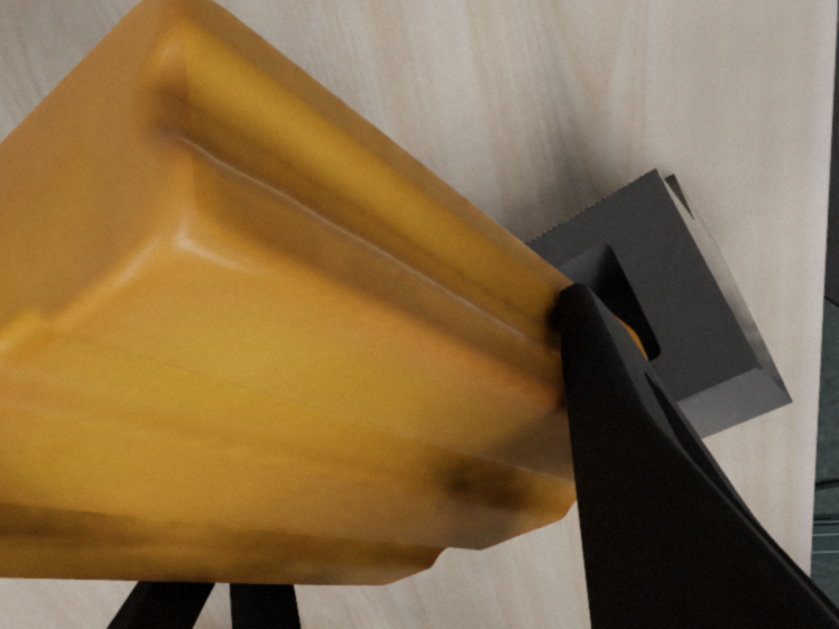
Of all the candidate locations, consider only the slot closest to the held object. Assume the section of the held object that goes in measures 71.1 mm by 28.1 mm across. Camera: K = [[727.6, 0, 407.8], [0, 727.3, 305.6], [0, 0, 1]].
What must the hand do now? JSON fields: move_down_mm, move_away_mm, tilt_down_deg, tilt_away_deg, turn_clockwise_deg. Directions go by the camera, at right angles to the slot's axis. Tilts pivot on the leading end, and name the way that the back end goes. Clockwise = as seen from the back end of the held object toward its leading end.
{"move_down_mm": -21.8, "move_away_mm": 30.7, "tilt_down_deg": 0, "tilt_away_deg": 0, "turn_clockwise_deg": -1}
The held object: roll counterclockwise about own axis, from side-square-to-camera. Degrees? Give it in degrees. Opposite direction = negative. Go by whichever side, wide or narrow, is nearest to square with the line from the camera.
35
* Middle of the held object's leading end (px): (504, 466)
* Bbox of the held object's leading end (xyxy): [361, 331, 697, 587]
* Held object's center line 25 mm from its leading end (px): (433, 446)
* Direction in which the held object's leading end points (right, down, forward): [0.59, 0.31, 0.75]
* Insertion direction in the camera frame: [0.58, 0.30, 0.76]
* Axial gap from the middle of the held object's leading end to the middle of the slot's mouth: 34.2 mm
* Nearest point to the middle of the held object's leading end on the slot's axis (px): (430, 325)
